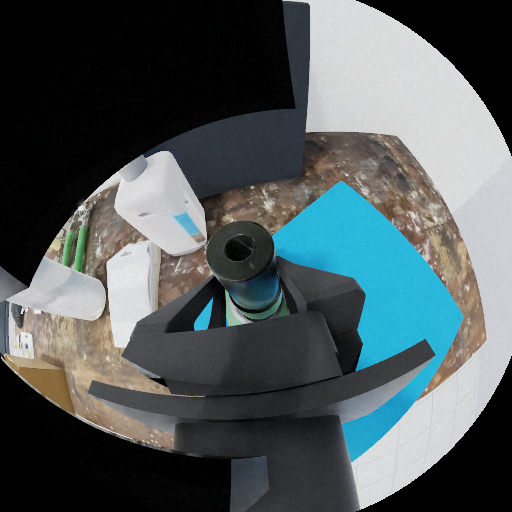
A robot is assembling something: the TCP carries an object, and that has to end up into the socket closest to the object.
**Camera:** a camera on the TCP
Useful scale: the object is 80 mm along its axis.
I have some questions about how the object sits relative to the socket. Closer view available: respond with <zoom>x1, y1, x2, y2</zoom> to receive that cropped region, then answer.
<zoom>190, 240, 320, 370</zoom>
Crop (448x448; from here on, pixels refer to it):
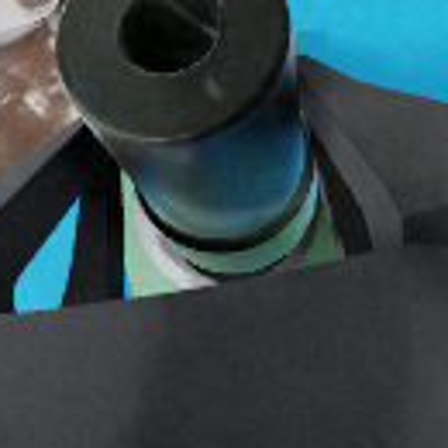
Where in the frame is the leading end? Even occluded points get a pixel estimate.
(233, 191)
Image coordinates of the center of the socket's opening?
(225, 201)
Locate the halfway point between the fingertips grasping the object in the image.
(201, 109)
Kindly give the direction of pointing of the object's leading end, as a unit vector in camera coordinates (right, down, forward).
[0.13, 0.51, 0.85]
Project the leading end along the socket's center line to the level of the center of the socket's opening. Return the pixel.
(238, 199)
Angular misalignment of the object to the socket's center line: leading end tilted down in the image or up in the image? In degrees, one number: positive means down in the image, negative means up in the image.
+10.2
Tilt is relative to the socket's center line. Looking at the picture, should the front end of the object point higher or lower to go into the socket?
higher
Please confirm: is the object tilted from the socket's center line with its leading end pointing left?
no
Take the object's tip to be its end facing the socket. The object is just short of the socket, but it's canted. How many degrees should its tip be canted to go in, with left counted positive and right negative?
+2.4°
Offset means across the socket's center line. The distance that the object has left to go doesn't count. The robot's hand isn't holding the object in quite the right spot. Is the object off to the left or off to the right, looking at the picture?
It's off to the right.
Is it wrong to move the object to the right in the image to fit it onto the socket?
Yes
